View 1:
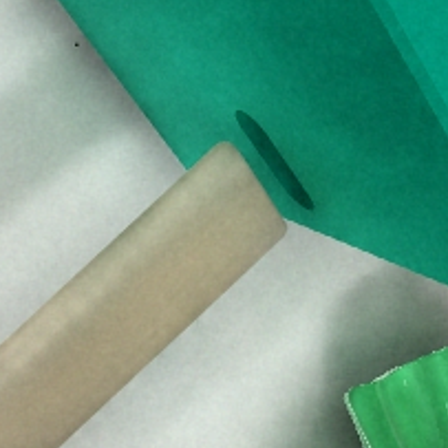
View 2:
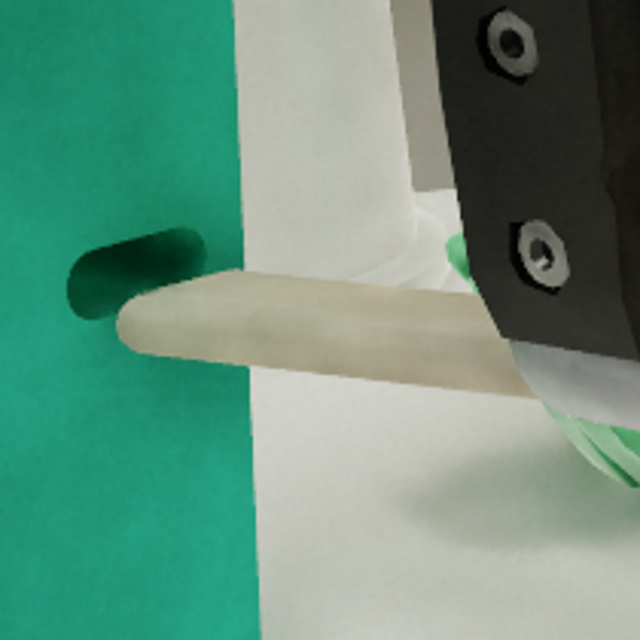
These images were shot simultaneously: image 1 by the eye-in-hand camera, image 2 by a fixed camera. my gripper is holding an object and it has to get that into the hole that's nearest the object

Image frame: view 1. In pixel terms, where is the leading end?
(258, 184)

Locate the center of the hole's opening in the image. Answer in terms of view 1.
(274, 161)

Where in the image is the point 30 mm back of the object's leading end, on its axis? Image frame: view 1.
(65, 366)

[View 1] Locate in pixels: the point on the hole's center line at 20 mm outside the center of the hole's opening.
(139, 285)

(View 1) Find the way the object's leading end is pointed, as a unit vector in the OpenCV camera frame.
[0.73, -0.68, 0.12]

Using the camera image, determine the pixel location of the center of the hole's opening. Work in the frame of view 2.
(137, 273)

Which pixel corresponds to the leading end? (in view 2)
(179, 310)

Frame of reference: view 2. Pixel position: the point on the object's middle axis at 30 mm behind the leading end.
(456, 336)

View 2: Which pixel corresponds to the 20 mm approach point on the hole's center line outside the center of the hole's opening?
(324, 312)

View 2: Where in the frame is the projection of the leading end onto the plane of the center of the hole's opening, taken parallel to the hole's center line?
(160, 306)

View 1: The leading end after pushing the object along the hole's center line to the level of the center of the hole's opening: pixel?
(271, 172)

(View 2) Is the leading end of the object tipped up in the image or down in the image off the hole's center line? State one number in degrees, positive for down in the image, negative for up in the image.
4.5

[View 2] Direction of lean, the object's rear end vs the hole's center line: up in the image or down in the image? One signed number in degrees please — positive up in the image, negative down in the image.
4.5

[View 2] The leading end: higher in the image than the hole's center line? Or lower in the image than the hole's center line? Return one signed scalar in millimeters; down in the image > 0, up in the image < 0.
2.1

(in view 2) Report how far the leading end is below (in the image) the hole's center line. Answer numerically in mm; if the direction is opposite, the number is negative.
2.1

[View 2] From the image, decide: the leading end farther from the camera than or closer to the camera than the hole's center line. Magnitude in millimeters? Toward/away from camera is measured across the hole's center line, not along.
Farther, 3.2 mm

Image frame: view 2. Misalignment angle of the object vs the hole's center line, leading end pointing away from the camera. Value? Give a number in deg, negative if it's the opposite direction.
3.7

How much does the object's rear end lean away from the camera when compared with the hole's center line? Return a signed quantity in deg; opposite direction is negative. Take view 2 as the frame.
-3.7
